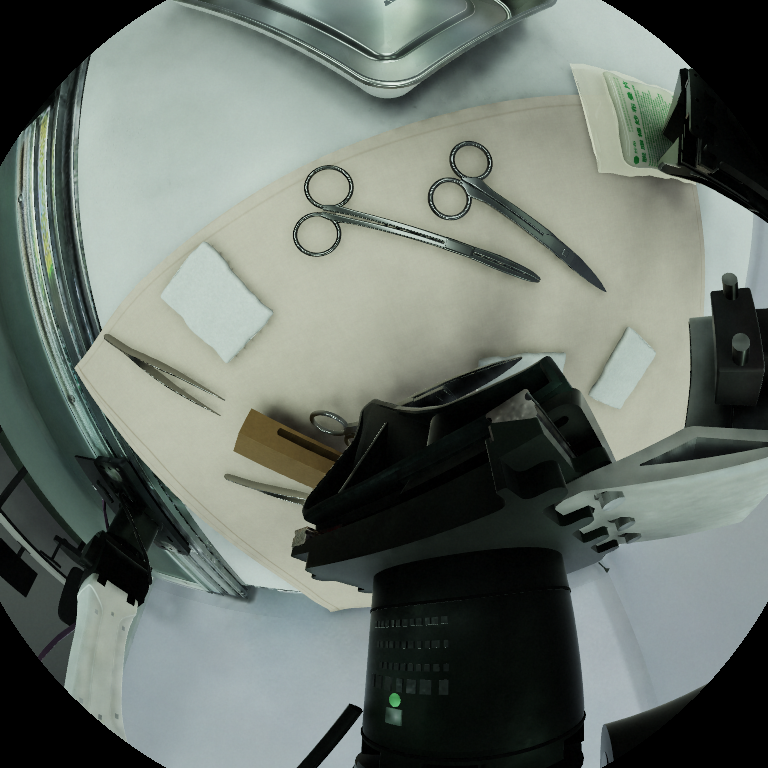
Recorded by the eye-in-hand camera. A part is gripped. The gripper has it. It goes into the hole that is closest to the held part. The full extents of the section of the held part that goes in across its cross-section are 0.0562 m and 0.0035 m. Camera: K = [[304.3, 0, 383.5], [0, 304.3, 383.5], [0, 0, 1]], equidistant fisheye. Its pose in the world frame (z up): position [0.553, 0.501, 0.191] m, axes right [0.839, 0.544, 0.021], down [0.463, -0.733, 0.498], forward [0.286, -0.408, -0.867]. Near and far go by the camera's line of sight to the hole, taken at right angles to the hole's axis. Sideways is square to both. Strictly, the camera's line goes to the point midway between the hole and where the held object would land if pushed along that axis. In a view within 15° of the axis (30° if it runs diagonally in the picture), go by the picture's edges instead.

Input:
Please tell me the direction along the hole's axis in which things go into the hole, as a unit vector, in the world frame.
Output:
[0.00, -0.93, -0.36]
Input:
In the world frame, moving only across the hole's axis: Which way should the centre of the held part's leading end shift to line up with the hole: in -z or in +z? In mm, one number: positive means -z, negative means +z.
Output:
-10.6
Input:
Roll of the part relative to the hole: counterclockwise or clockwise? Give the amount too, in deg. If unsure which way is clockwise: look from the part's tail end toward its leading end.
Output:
0°
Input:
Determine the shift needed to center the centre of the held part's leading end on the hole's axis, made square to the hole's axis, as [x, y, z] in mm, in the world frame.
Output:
[-9.6, -4.1, 10.6]
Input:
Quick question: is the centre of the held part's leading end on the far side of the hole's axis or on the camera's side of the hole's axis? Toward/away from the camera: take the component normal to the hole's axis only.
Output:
far side
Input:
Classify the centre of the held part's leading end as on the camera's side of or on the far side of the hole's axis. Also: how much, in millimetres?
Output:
14.3 mm to the far side
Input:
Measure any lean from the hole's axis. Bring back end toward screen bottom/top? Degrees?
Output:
Toward screen top, 11°
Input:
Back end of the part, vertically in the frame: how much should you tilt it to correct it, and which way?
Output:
11°, up
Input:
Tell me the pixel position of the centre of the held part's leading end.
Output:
(336, 438)
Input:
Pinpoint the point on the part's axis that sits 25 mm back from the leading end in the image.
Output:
(356, 430)
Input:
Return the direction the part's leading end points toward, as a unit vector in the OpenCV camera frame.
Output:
[-0.64, 0.35, 0.68]
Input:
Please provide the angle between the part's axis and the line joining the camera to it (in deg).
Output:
34
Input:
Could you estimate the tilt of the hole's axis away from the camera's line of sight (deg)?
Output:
28
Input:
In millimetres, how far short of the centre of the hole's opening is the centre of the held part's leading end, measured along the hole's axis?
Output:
5.7 mm
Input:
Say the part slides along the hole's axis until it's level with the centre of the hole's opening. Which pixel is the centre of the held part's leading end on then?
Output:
(332, 441)
